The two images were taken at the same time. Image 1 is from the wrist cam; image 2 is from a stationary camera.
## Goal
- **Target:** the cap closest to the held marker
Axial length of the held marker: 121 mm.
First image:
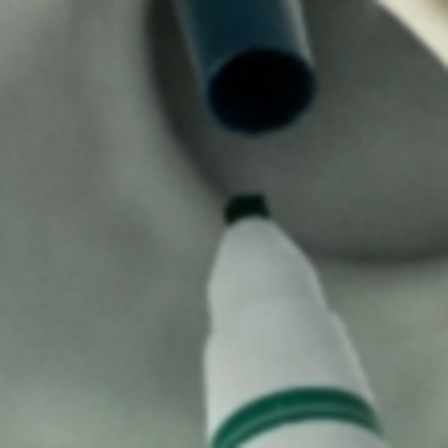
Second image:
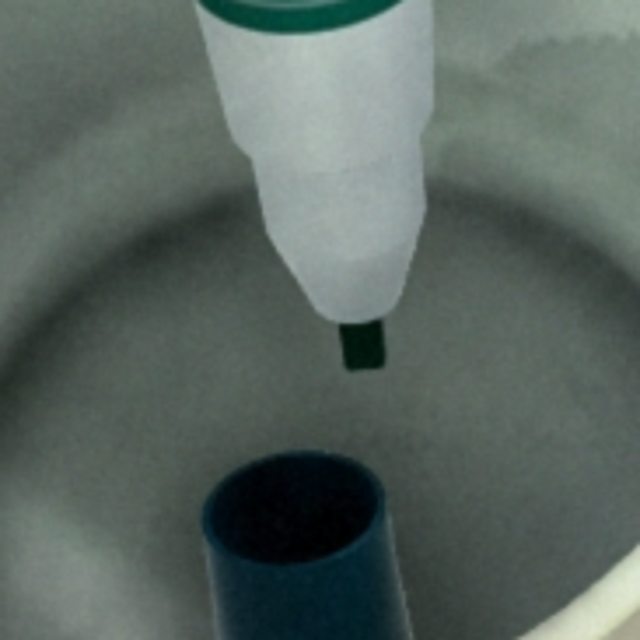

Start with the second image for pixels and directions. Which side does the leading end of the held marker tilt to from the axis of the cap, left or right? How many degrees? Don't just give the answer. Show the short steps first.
Leading end at (368, 370)
30 mm back along its center line: (322, 45)
If it were straight, that would be at (321, 47)
The difference has a component of 0.8 px right
At about 13.74 px/mm, that's 0.8 / 13.74 = 0.1 mm
Its rear end leans asin(0.1 / 30) = 0° that way
=> 0°
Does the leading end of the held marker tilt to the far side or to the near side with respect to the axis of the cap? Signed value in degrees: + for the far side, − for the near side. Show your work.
If it were straight, the held marker would be seen about 52° from end-on
It's seen about 52° from end-on
Its rear end leans 52 - 52 = 0°
=> 0
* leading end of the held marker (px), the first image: (248, 197)
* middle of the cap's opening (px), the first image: (259, 91)
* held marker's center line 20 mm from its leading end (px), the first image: (275, 317)
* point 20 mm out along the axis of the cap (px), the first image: (286, 196)
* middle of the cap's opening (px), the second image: (293, 509)
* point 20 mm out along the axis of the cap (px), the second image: (261, 304)
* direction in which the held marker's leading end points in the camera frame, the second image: [0.07, 0.78, 0.62]
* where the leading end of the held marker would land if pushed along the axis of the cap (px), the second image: (385, 494)
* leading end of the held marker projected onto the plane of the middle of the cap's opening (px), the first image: (234, 134)
